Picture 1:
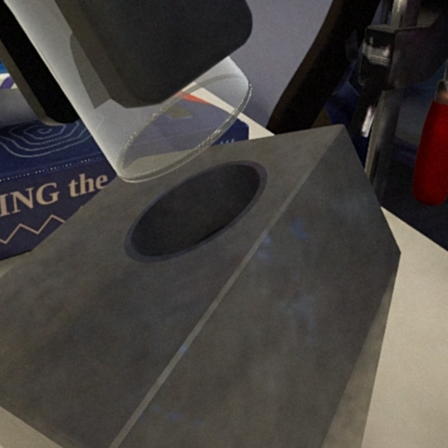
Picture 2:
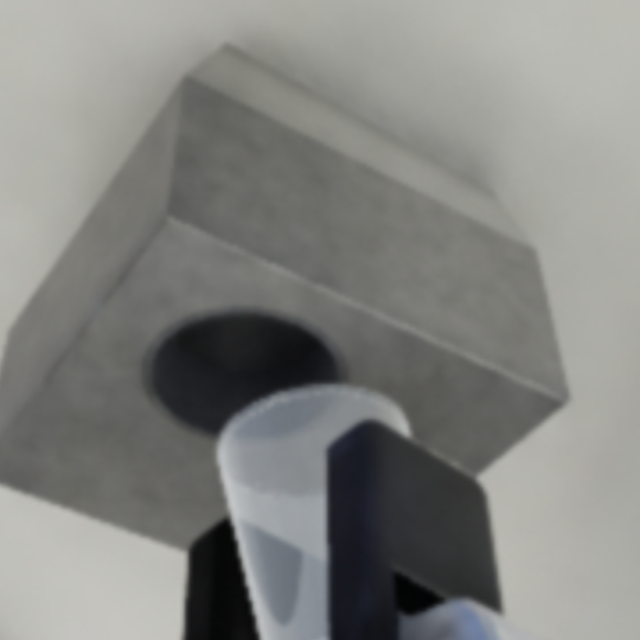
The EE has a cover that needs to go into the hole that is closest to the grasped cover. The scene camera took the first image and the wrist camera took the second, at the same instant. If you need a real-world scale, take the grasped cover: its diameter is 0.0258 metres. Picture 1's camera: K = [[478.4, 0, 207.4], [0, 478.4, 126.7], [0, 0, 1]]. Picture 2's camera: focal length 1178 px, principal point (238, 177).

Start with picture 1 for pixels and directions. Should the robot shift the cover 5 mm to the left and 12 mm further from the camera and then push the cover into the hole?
Not yet. Swing the cover's back end 7° to the right and 5° further from the camera, pivoting on its leading end. Then make that move, and push it straight in.
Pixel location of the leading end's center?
(182, 126)
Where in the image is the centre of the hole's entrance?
(194, 206)
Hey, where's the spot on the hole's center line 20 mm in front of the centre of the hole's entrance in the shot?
(144, 120)
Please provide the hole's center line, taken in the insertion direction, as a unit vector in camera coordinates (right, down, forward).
[0.46, 0.84, 0.28]
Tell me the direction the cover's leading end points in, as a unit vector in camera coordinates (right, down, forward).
[0.54, 0.75, 0.38]
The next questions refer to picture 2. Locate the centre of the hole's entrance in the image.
(244, 379)
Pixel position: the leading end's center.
(312, 441)
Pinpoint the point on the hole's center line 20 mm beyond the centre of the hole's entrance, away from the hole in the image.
(239, 490)
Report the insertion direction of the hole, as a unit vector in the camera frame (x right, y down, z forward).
[0.04, -0.64, 0.77]
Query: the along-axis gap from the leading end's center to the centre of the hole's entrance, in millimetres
19 mm
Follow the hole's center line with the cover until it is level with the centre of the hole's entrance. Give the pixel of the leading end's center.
(311, 338)
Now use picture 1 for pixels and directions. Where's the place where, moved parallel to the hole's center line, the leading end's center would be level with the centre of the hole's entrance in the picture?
(233, 216)
